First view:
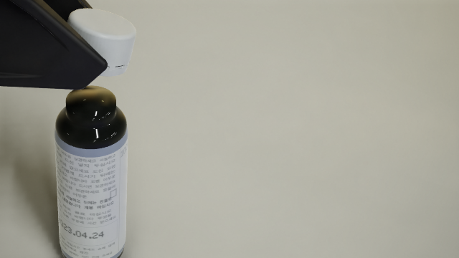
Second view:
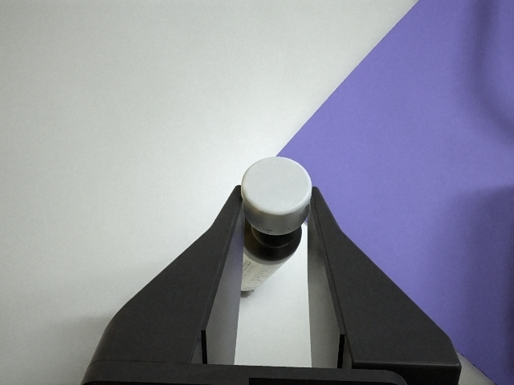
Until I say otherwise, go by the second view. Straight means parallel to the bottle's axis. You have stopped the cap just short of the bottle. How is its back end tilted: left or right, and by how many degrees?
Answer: Left, 12°

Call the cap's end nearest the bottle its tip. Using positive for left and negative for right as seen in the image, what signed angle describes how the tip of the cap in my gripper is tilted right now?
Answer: -12°

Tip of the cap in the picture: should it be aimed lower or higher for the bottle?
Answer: higher

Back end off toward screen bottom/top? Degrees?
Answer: Toward screen top, 12°

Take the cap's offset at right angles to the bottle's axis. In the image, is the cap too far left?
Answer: Yes

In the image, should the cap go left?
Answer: No

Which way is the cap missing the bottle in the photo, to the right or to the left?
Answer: It's missing it to the left.

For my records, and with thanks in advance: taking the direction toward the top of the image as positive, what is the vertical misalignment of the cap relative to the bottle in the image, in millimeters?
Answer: +0.8 mm
